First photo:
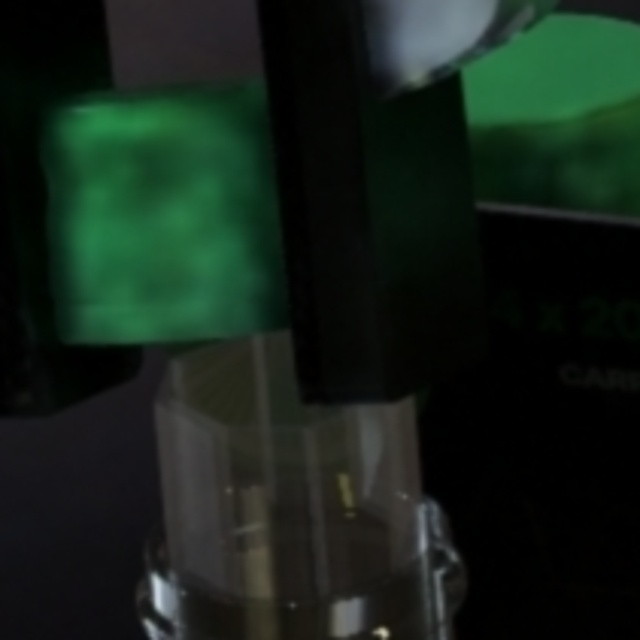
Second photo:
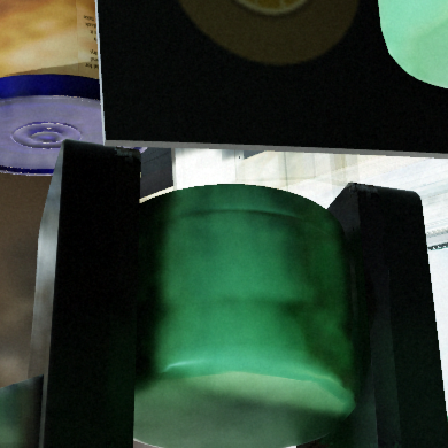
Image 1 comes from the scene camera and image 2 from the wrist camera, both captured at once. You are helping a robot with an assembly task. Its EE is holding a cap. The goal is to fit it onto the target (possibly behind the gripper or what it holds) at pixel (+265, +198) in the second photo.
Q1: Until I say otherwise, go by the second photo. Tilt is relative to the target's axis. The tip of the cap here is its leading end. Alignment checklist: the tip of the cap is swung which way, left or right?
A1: right

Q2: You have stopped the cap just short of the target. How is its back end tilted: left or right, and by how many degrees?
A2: Left, 2°

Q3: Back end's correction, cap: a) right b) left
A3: a

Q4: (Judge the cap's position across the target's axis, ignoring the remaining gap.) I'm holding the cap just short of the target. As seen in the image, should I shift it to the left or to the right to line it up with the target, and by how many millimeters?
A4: To the right, 4.5 mm

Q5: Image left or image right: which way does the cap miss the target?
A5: Image left

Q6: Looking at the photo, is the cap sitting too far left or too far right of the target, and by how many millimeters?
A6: Too far left, 4.5 mm

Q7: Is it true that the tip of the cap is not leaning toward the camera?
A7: Yes
